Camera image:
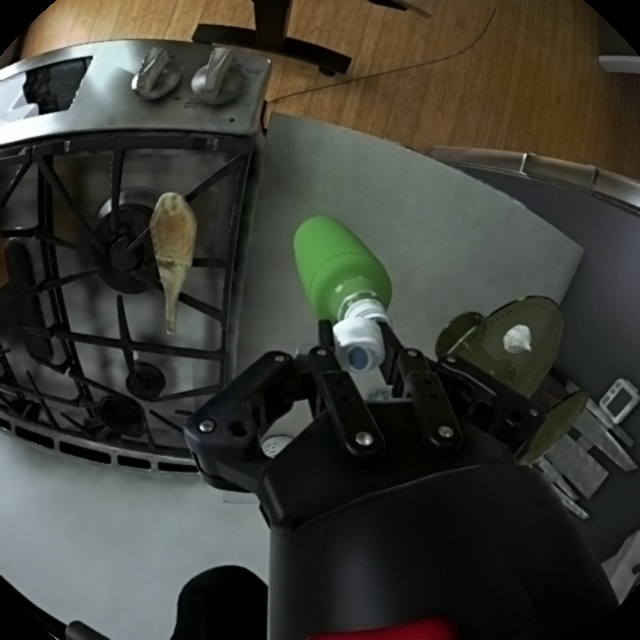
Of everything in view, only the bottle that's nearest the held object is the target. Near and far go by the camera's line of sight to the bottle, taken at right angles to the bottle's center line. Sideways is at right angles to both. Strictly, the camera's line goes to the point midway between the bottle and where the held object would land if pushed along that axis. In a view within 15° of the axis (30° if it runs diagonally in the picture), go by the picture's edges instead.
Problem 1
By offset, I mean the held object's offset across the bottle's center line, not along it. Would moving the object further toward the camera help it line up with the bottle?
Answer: No
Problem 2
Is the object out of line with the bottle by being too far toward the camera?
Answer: Yes
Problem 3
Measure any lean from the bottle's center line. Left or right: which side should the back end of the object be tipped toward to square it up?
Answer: Right
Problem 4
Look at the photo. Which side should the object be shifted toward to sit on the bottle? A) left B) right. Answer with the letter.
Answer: B
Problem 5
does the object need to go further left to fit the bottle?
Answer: no
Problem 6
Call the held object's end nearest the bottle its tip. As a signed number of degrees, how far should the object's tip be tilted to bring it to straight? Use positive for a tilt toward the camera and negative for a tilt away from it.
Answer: -7°
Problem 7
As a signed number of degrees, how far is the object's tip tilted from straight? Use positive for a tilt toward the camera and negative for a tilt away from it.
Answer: +7°
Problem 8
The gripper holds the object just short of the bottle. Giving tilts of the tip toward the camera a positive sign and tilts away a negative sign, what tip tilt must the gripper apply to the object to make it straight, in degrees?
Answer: -7°
